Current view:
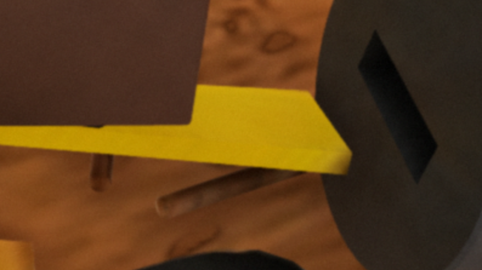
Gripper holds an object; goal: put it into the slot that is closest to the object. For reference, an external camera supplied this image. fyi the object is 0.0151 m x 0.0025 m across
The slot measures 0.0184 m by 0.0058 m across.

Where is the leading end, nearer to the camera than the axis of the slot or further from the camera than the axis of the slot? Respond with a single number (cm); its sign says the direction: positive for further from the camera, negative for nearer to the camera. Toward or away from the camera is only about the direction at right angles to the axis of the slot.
0.14

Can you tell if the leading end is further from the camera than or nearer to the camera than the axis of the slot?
further

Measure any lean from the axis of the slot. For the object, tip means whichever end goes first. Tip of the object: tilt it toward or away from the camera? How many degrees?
Away, 4°

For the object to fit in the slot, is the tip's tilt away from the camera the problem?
No

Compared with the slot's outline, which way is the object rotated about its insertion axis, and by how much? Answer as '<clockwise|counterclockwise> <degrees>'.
counterclockwise 18

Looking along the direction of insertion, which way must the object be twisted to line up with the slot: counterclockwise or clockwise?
clockwise

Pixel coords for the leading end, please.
x=326, y=130

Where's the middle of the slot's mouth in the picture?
x=395, y=104

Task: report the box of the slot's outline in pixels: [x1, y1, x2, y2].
[357, 29, 438, 185]

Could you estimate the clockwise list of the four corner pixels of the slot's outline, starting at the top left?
x=375, y=29, x=438, y=146, x=416, y=185, x=357, y=67

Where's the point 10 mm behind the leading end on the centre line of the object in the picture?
x=237, y=124

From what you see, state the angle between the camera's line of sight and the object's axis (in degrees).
68

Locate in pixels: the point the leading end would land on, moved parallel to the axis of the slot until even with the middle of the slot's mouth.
x=388, y=132
